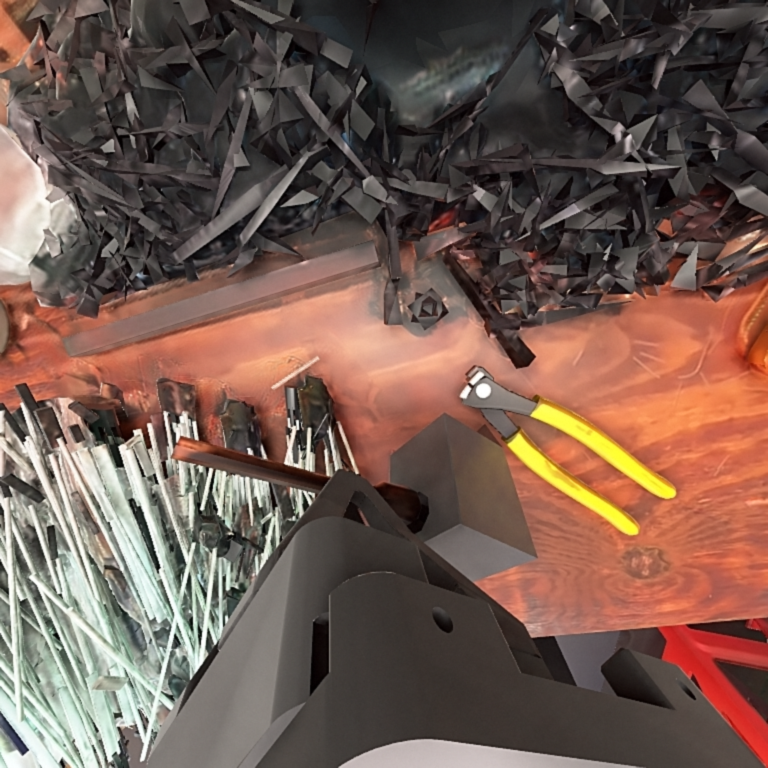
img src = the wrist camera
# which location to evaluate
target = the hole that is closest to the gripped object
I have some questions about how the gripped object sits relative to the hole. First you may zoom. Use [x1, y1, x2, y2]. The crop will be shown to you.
[280, 410, 460, 590]
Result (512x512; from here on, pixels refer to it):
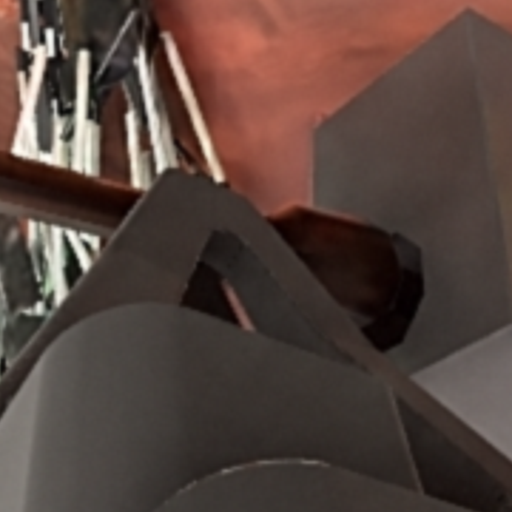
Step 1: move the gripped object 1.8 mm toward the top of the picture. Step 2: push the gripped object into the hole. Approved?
No. That move goes the wrong way. Swing the gripped object's back end 7° toward the top of the picture and 3° away from the viewer, pivoting on its leading end. Move the gripped object 1.8 mm toward the bottom of the picture. Then slide it straight in.
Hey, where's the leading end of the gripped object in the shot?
[379, 279]
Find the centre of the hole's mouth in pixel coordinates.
[383, 293]
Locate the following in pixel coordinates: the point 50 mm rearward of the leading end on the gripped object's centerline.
[108, 209]
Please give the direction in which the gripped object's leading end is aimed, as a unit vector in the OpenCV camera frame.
[0.81, 0.37, 0.45]
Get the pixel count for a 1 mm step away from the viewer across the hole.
3.6
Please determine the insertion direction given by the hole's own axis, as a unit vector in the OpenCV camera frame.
[0.80, 0.48, 0.37]
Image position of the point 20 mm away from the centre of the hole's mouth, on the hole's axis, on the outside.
[287, 251]
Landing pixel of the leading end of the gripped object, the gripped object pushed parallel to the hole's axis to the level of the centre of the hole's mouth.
[385, 282]
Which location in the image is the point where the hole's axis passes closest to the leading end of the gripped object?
[377, 290]
